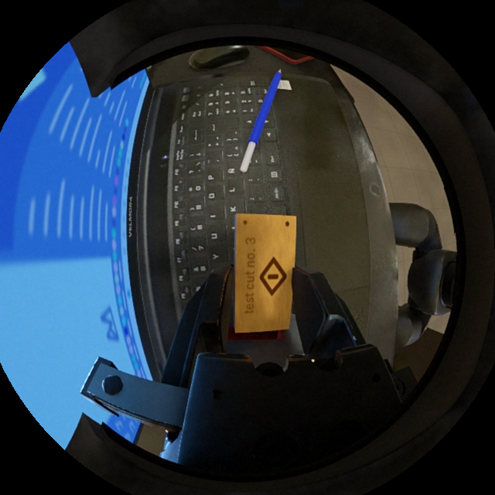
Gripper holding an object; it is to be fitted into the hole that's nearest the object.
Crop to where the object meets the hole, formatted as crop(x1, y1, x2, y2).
crop(140, 190, 340, 390)
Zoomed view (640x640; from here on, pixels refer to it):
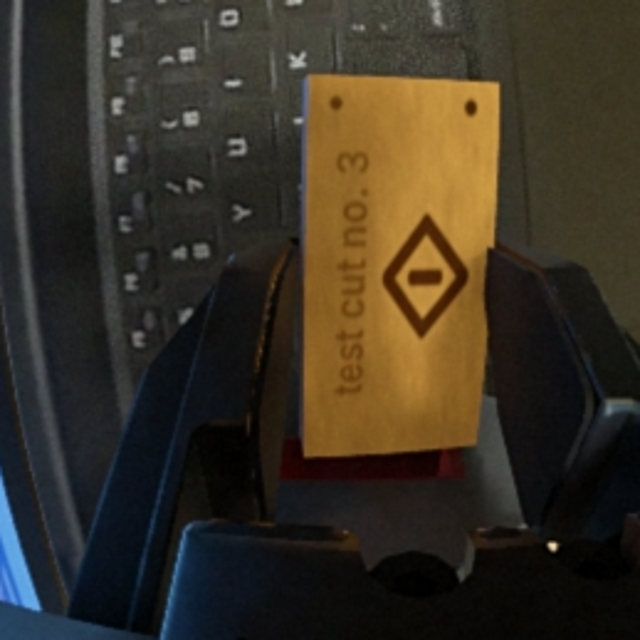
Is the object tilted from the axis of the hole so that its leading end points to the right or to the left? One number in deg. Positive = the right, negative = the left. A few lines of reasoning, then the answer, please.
Leading end at (387, 441)
50 mm back along its center line: (399, 184)
If it were straight, that would be at (405, 203)
The difference has a component of 6.0 px to the left
At about 6.1 px/mm, that's 6.0 / 6.1 = 1.0 mm
Its tail end leans asin(1.0 / 50) = 1° that way, so its leading end points to the right
Final answer: 1
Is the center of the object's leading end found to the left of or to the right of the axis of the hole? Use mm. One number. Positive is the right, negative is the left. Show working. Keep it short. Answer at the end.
Leading end at (387, 441), hole at (360, 458)
Gap along the axis ≈ 5.9 mm
Pushed straight in, it lands at (385, 462)
Its miss has a component of 25.2 px to the right
Scale that way ≈ 4.99 px/mm
Offset = 25.2 / 4.99 = 5.1 mm
Final answer: 5.1
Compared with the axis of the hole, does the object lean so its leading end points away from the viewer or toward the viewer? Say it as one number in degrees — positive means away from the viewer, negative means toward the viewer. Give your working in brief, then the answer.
If it were straight, the object would be seen about 46° from end-on
It's seen about 60° from end-on
Its tail end leans 60 - 46 = 14° away from the viewer, so its leading end points toward the viewer
Final answer: -14
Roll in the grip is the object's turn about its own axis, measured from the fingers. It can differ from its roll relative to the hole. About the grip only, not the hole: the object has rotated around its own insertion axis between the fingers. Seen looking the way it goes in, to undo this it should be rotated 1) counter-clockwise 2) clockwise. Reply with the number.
2
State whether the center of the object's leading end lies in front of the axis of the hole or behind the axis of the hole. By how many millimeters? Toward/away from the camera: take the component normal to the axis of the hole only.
In front, 0.6 mm
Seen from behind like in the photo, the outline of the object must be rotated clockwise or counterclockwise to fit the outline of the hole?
clockwise
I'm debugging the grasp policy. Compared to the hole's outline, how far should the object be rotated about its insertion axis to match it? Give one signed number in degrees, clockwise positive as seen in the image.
7°
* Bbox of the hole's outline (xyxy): [269, 437, 452, 477]
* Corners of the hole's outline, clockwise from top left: (273, 438), (444, 437), (452, 476), (269, 477)
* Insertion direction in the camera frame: [-0.02, 0.94, 0.34]
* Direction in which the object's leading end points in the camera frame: [-0.02, 1.00, 0.10]
